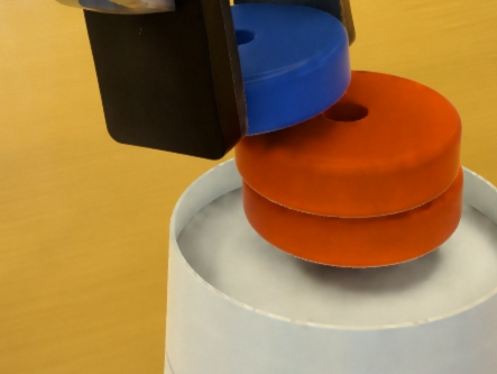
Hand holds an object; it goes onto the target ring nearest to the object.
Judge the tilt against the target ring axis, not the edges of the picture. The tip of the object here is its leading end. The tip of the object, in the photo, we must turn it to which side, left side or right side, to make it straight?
left
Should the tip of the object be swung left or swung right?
It should be swung left.
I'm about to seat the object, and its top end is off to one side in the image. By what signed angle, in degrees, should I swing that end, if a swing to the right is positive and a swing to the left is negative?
4.8°
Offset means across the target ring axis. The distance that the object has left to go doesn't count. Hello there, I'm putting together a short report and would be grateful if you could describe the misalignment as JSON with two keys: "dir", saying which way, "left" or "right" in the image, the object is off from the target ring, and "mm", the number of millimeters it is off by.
{"dir": "left", "mm": 17.4}
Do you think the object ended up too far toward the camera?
No
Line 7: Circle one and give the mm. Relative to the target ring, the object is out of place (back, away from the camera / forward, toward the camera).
Back, away from the camera, 1.5 mm
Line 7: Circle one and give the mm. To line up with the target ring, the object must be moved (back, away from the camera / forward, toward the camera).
Forward, toward the camera, 1.5 mm
